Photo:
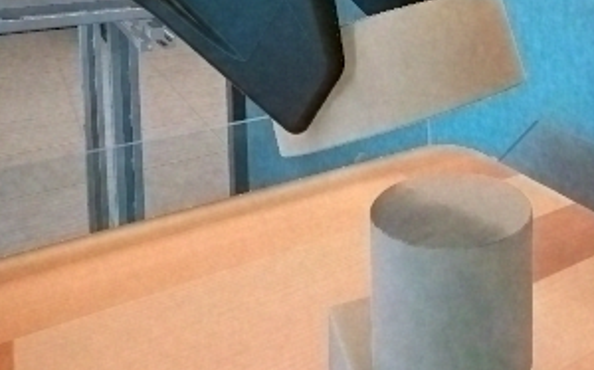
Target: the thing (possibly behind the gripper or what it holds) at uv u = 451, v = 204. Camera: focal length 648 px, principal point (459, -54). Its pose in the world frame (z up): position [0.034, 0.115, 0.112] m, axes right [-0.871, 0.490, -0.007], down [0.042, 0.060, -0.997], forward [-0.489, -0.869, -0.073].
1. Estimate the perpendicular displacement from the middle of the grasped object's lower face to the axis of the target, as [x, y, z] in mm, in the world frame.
[-10.6, -4.9, 0.0]
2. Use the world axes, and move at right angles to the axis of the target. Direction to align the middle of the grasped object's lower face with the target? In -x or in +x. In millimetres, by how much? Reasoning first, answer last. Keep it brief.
Move right ≈ 7.3 mm, along [-0.89, 0.45, 0.00]
Move away from the camera ≈ 9.2 mm, along [-0.45, -0.89, 0.00]
x: 7.3 × -0.89 + 9.2 × -0.45 = -10.6 mm
So: 10.6 mm -x
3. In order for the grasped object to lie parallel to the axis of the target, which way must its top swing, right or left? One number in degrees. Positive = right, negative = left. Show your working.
Bottom at (407, 116)
10 mm back along its center line: (390, 56)
If it were straight, that would be at (406, 55)
The difference has a component of 16.7 px left
At about 6.21 px/mm, that's 16.7 / 6.21 = 2.7 mm
Its top leans asin(2.7 / 10) = 16° that way, so its bottom points right
So: 16
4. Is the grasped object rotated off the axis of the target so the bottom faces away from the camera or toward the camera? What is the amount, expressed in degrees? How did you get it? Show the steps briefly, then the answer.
If it were straight, the grasped object would be seen about 71° from end-on
It's seen about 87° from end-on
Its top leans 87 - 71 = 16° away from the camera, so its bottom points toward the camera
So: 16° toward
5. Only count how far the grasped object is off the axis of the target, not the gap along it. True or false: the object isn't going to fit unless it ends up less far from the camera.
False
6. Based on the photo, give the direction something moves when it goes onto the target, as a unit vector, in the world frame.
[0.00, 0.00, -1.00]
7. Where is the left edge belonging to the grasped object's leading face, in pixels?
(284, 154)
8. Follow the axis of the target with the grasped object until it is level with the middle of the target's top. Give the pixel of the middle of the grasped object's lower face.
(408, 232)
